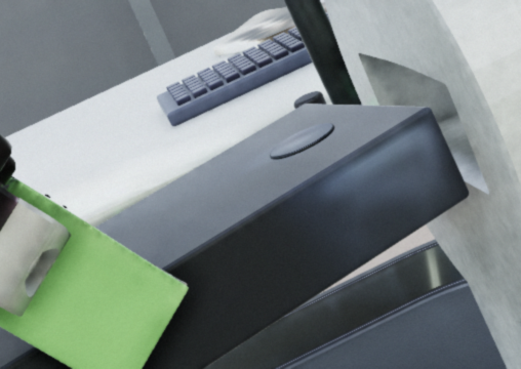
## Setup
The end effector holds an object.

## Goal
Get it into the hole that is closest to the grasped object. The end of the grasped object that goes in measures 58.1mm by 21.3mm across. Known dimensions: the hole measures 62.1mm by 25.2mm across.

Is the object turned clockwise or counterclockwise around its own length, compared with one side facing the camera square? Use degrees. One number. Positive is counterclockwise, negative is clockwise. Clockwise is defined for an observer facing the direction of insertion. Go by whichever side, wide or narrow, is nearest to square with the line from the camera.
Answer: -17
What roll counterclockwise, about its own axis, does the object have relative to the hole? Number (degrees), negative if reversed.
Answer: 1
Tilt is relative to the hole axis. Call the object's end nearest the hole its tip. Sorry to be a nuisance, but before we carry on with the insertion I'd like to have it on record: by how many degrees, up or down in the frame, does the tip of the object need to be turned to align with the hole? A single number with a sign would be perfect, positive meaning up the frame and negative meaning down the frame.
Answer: -5°
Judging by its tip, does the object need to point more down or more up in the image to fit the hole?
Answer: down
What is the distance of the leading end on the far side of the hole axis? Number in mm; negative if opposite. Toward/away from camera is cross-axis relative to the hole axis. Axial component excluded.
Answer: 1.1
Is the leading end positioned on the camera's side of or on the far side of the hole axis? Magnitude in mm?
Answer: 1.1 mm to the far side
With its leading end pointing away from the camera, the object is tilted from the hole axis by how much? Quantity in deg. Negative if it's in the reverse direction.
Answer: 12
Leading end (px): (382, 144)
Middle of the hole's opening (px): (417, 115)
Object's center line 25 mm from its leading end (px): (290, 202)
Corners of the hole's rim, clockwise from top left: (356, 49), (444, 80), (490, 195), (395, 143)
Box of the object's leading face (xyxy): [305, 101, 473, 195]
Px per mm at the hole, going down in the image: 4.6
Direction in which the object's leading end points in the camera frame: [0.81, -0.49, 0.32]
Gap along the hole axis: 9.5 mm
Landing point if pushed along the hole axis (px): (420, 126)
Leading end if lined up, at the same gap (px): (378, 134)
